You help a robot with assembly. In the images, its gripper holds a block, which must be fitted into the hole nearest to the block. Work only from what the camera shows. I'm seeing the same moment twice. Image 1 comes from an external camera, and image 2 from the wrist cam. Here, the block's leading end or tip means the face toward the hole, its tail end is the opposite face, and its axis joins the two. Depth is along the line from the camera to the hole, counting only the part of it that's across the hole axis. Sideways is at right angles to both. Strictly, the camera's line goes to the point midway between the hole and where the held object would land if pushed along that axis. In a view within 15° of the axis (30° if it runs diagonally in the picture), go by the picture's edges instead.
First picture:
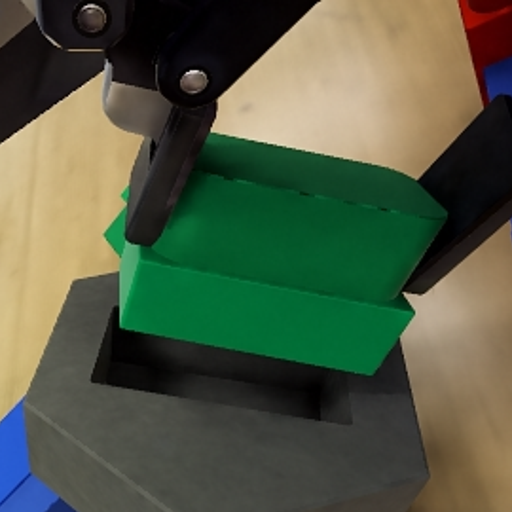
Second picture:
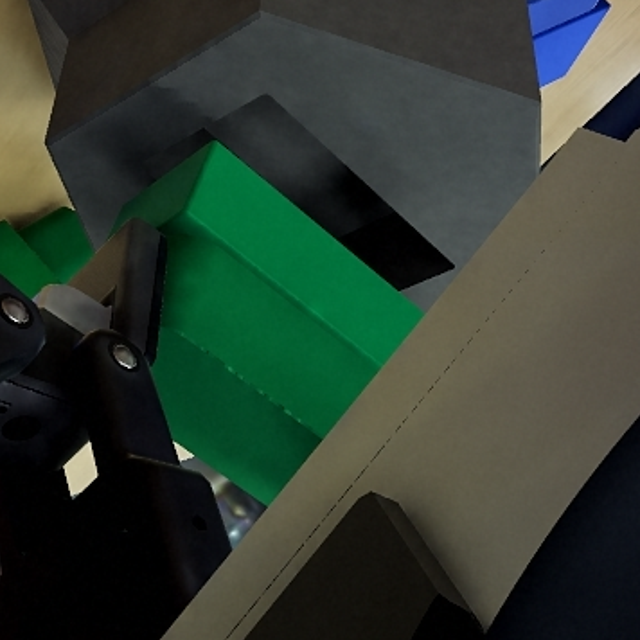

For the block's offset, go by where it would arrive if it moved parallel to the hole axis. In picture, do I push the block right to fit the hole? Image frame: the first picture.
No
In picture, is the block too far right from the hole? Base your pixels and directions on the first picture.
Yes
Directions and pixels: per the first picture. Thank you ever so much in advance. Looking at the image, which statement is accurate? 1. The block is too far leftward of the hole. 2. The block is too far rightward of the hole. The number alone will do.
2
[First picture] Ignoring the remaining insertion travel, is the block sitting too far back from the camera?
Yes.
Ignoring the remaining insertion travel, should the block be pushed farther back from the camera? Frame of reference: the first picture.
No.
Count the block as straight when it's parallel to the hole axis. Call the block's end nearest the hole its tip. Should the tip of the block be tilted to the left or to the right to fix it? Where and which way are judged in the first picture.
The tip should be tilted to the right.
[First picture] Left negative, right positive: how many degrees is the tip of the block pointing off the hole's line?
-10°
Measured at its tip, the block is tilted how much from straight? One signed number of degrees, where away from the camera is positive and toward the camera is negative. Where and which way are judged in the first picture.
-7°
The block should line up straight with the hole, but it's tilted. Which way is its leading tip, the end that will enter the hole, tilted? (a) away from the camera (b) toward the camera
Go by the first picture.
b
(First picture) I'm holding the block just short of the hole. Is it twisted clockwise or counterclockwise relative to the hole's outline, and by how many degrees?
Counterclockwise, 10 degrees.
